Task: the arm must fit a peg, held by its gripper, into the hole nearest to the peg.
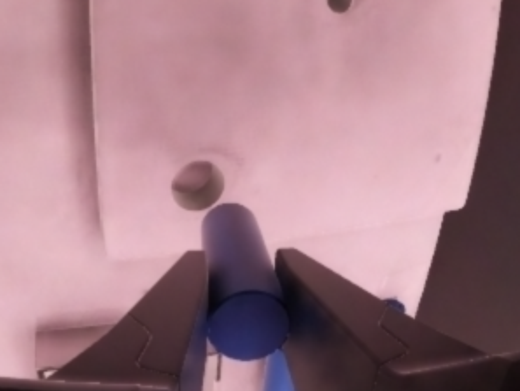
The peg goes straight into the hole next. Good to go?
Not yet. Swing the peg's tail end 14° right and 8° toward the bottom of the picture, pivoting on its leading end. Move the peg 0.2 cm left and 0.2 cm toward the top of the picture. Then guide it straight in.
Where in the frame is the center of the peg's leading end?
(229, 229)
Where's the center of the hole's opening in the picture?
(198, 186)
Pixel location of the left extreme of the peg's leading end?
(200, 230)
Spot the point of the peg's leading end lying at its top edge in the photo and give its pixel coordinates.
(230, 202)
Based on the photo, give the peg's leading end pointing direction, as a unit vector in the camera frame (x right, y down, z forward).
[0.01, -0.25, 0.97]
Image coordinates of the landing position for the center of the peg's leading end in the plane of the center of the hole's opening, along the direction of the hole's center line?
(205, 192)
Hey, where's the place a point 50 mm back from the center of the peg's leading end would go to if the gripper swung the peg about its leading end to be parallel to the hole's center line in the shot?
(307, 350)
